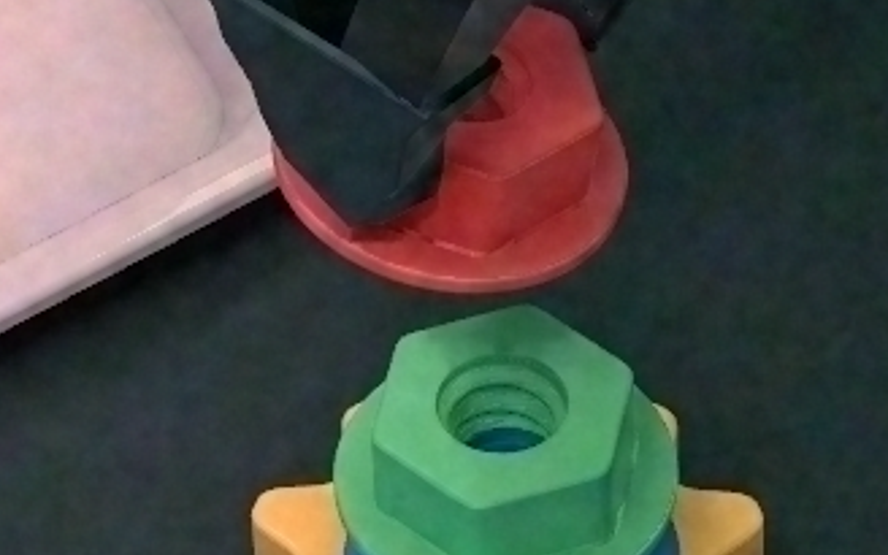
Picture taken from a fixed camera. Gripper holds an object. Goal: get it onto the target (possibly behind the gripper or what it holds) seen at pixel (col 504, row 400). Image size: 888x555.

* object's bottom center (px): [447, 166]
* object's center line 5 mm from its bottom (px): [455, 130]
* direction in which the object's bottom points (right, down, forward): [-0.08, 0.71, 0.70]
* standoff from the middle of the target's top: 26.3 mm
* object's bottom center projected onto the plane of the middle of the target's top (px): [454, 347]
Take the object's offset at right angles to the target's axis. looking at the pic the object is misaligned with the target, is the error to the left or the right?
to the left
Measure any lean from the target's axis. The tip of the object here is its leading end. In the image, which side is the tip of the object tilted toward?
Left
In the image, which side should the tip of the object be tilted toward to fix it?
Right
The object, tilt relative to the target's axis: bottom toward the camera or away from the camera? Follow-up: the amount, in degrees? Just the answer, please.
2 degrees toward
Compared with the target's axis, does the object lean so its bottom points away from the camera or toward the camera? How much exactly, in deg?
2 degrees toward
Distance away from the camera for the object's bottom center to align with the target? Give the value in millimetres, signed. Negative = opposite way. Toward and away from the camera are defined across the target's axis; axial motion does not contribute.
-7.2
